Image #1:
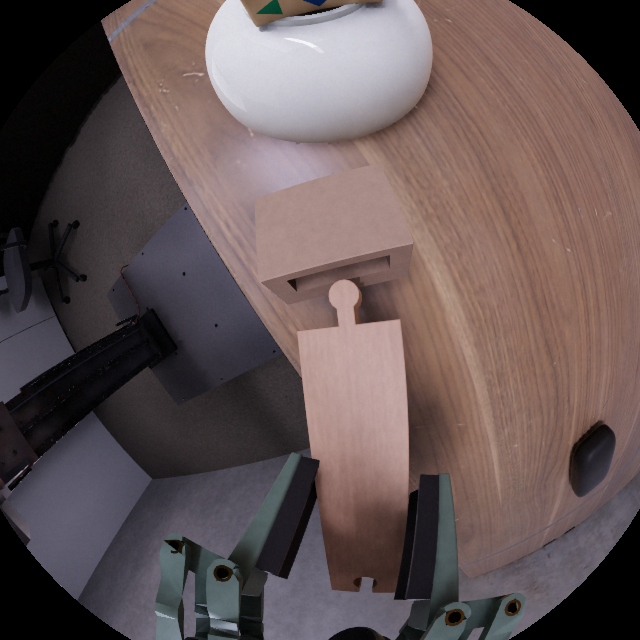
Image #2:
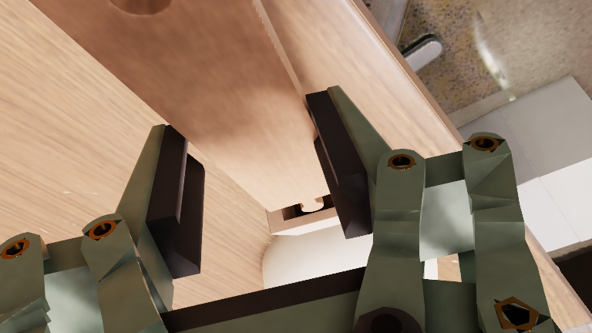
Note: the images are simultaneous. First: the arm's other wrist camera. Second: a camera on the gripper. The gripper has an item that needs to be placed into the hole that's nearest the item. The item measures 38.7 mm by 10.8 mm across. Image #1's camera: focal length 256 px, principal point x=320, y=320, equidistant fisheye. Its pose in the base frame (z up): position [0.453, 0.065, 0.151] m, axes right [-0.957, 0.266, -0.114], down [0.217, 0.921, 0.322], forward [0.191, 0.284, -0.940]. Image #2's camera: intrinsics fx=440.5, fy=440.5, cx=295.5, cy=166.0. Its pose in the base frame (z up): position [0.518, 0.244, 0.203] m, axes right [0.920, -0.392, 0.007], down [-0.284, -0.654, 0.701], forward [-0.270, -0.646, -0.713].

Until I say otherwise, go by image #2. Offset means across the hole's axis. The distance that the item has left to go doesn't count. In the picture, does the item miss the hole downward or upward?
It misses downward in the picture.

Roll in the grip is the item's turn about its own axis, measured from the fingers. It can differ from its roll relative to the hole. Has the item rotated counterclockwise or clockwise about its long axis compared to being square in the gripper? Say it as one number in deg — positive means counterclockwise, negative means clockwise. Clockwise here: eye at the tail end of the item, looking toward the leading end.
0

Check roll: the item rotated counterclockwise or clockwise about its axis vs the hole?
Counterclockwise

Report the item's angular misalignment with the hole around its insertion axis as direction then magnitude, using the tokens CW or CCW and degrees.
CCW 3

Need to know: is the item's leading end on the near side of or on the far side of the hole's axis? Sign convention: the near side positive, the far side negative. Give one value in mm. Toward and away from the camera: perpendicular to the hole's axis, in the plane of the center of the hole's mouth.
0
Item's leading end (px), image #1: x=344, y=282
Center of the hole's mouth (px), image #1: x=340, y=274
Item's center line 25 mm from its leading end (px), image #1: x=351, y=346
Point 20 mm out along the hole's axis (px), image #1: x=350, y=321
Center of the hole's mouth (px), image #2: x=316, y=199
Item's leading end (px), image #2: x=313, y=201
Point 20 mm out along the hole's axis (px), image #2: x=305, y=195
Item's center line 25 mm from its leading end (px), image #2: x=300, y=185
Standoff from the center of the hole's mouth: 4 mm
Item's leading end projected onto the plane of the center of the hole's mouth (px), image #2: x=315, y=202
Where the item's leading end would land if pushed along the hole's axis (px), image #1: x=342, y=272
